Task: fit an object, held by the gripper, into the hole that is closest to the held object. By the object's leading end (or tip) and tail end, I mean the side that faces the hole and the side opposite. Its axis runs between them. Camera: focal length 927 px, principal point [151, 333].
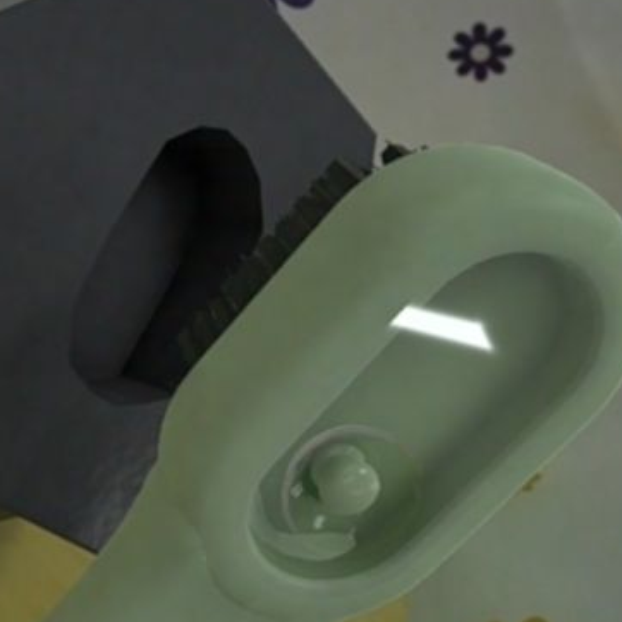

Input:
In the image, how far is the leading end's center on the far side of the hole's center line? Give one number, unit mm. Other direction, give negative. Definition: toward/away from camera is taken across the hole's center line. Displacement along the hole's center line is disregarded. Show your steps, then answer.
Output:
Leading end at [315, 295], hole at [173, 267]
Gap along the axis ≈ 39.7 mm
Pushed straight in, it lands at [161, 265]
Its miss has a component of 12.1 px nearer to the camera
Scale that way ≈ 4.07 px/mm
Offset = 12.1 / 4.07 = 3.0 mm
Answer: -3.0
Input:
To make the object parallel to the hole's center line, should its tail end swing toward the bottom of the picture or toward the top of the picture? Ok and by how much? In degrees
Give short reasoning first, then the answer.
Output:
Leading end at [315, 295]
30 mm back along its center line: [386, 388]
If it were straight, that would be at [482, 326]
The difference has a component of 77.3 px toward the bottom of the picture
At about 7.66 px/mm, that's 77.3 / 7.66 = 10.1 mm
Its tail end leans asin(10.1 / 30) = 20° that way, so its leading end points toward the top of the picture
Answer: 20° up
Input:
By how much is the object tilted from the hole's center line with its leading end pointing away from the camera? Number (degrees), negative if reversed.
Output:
24
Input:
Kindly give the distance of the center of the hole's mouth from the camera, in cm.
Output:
17.9 cm
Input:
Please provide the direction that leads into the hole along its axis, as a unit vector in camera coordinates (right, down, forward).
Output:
[-0.60, -0.17, 0.78]
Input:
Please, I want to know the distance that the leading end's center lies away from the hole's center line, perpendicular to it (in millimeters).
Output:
3.0
